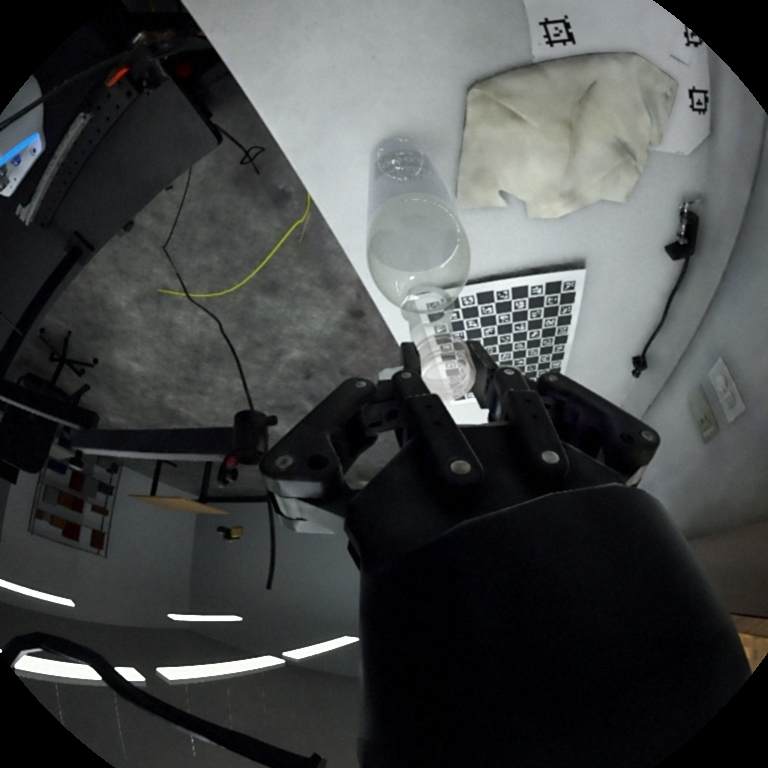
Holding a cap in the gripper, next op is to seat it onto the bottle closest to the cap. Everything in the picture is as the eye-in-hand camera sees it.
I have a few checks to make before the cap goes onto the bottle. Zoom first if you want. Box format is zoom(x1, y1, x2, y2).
zoom(360, 260, 510, 410)
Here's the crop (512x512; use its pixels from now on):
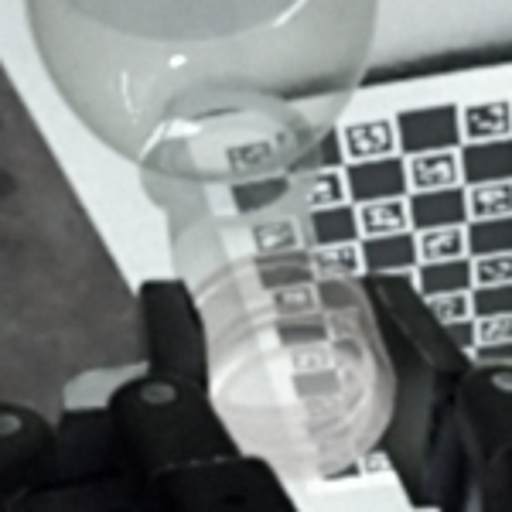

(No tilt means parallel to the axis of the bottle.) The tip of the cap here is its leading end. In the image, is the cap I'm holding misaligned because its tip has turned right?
No

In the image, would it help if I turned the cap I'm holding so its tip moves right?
Yes

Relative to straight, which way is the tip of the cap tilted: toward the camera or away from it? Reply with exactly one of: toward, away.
away

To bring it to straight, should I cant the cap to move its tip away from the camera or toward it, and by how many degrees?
Tip toward the camera, 15°

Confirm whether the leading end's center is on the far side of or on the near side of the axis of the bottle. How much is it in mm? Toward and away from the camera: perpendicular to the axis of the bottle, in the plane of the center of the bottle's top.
6 mm to the far side
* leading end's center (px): (274, 331)
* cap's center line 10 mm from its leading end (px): (285, 372)
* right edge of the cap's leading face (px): (371, 314)
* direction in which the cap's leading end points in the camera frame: [-0.02, -0.67, 0.74]
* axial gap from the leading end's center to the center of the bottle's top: 30 mm
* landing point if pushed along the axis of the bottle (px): (252, 195)
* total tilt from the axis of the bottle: 15°
